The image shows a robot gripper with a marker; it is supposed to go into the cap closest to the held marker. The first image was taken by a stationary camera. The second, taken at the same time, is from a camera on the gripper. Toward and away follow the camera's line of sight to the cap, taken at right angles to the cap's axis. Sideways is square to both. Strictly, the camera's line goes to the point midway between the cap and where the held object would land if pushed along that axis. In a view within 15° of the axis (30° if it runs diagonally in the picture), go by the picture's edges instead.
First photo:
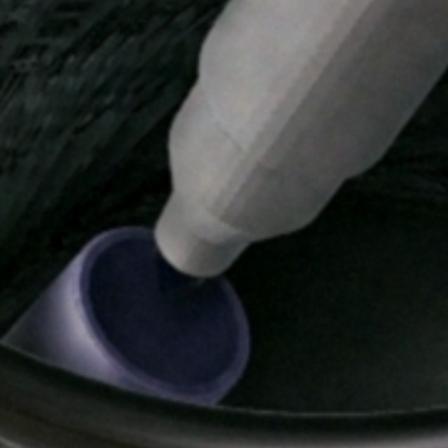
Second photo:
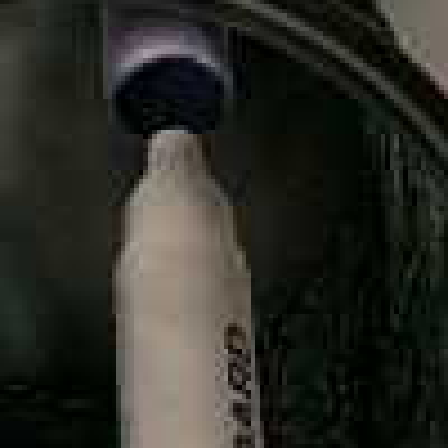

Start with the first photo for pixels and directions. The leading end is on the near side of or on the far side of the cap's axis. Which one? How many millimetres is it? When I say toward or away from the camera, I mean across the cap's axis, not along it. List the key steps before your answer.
The first photo: leading end at (166, 283), cap at (164, 311)
The second photo: leading end at (172, 115), cap at (170, 103)
Let g be the gap along the axis, d the offset away from the first photo's camera, and s the offset to the right in the first photo
s ≈ -1.4 mm
In the first photo it looks 1.7 mm out along the axis: 0.71 g + 0.7 d = 1.7
In the second photo it looks 0.1 mm across the axis (right is positive): 0.72 d - 0.69 s = 0.1
Solving: g = 3.6 mm, d = -1.2 mm
Answer: near side, 1.2 mm
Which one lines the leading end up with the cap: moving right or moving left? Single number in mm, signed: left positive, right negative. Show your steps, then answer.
Leading end at (166, 283), cap at (164, 311)
Gap along the axis ≈ 3.5 mm
Pushed straight in, it lands at (143, 306)
Its miss has a component of 18.3 px left
Scale that way ≈ 12.82 px/mm
Offset = 18.3 / 12.82 = 1.4 mm
Answer: -1.4
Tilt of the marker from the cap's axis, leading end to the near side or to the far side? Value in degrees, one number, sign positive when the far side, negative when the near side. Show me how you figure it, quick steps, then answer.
If it were straight, the marker would be seen about 46° from end-on
It's seen about 40° from end-on
Its tail end leans 46 - 40 = 6° to the near side, so its leading end points to the far side
Answer: 6
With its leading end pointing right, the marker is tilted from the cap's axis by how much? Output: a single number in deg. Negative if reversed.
6
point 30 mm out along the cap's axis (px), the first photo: (368, 99)
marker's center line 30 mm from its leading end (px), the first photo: (317, 62)
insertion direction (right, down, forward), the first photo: [-0.49, 0.50, 0.72]
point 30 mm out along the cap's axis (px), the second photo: (185, 310)
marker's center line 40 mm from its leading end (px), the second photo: (186, 367)
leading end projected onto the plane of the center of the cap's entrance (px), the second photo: (170, 92)
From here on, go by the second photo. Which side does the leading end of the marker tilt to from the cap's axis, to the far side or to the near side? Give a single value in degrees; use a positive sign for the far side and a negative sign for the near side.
9
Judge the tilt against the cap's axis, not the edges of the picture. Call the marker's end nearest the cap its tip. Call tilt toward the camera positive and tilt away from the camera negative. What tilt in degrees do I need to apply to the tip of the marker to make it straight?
+9°
